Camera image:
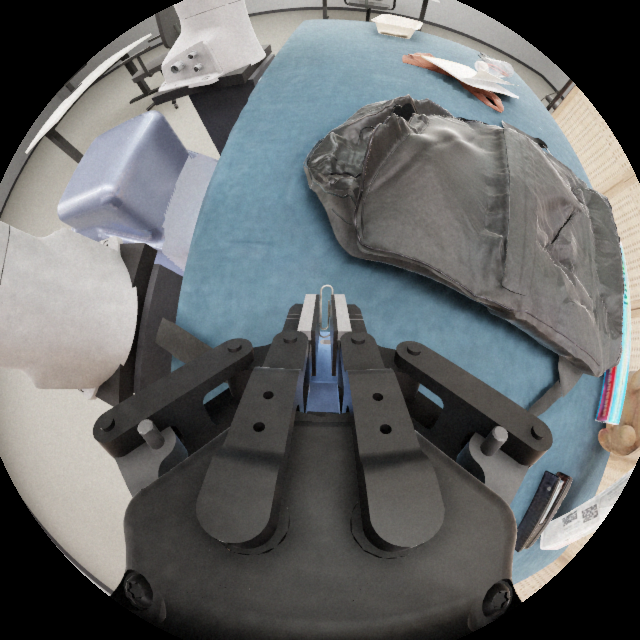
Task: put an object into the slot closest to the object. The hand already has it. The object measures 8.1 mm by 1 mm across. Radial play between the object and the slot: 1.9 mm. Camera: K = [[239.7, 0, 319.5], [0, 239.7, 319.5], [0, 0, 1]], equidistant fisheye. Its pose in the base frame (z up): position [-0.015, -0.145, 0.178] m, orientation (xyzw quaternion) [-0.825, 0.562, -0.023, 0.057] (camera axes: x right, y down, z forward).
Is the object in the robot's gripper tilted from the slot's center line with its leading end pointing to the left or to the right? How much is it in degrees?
0.2° right
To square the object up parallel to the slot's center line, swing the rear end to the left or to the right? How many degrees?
0.2° right
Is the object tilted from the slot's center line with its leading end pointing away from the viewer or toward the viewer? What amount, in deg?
0.8° toward
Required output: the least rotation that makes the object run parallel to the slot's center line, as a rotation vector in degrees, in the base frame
[0, -1, 0]
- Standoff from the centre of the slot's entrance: 10 mm
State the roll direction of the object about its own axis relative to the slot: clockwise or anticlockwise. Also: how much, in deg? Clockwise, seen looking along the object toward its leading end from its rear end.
Can't tell exactly from this view: somewhere between 8.0° anticlockwise and 40.0° anticlockwise. A closer look or another angle would help.
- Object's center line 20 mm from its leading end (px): (325, 303)
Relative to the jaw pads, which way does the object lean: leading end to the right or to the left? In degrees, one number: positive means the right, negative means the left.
-0.3
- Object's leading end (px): (325, 337)
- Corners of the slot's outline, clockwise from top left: (322, 339), (341, 340), (341, 344), (322, 343)
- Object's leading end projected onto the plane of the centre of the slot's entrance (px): (324, 352)
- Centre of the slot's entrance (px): (331, 342)
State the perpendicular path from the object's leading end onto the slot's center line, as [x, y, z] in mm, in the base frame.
[7.5, -1.6, -10.0]
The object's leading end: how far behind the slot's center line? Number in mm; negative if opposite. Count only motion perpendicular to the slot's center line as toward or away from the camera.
-12
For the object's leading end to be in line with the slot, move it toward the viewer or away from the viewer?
Away
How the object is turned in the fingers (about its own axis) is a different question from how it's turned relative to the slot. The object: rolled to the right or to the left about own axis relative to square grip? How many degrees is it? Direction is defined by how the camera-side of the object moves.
Hard to tell from this view: probably between 8.0° right and 40.0° right. I'd look again from closer, or from another side.
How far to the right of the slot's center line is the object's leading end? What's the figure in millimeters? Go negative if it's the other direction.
-4
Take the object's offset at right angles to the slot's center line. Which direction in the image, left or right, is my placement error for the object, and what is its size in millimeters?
Left, 4 mm
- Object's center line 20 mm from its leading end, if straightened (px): (325, 303)
